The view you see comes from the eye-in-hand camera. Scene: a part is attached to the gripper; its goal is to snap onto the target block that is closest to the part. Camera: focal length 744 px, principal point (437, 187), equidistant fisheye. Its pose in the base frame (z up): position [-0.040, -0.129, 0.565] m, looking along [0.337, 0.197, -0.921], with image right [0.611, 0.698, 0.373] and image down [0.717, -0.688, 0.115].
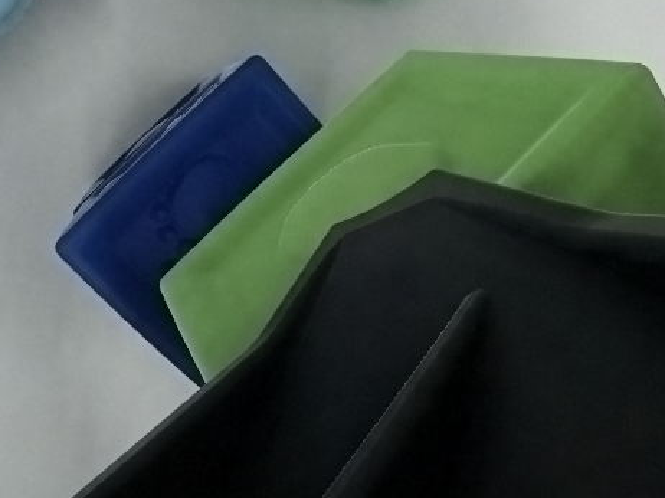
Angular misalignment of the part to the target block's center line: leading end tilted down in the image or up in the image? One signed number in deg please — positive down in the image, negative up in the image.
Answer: -4
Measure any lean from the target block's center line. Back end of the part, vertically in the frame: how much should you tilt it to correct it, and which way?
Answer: 4°, up
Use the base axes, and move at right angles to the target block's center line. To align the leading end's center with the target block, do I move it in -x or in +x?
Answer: -x
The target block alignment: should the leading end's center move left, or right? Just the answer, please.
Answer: Left
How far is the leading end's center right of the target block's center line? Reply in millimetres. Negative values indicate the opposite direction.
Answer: 19.7
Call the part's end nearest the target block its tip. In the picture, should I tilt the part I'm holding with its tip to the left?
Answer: No
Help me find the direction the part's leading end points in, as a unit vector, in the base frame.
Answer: [-0.14, -0.04, -0.99]
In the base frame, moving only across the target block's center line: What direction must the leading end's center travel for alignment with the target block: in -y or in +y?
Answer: -y
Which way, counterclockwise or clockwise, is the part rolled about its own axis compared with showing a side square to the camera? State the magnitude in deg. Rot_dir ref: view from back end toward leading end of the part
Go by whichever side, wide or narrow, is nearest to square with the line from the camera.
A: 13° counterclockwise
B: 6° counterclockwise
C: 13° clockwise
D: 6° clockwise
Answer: C
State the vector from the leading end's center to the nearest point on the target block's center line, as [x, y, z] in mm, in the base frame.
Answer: [-13.6, -14.3, 0.0]
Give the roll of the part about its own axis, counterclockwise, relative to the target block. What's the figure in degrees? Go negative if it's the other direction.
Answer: -1
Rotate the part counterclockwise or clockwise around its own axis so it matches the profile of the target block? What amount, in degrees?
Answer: 1° counterclockwise
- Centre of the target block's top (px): (248, 250)
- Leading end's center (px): (386, 275)
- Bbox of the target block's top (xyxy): [50, 48, 434, 433]
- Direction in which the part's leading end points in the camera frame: [-0.48, -0.18, 0.86]
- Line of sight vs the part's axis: 31°
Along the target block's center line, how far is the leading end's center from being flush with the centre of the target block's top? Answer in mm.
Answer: Unclear when looking along the axis: about 11 to 26 mm. A look from the side would help.
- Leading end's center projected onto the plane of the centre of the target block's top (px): (348, 247)
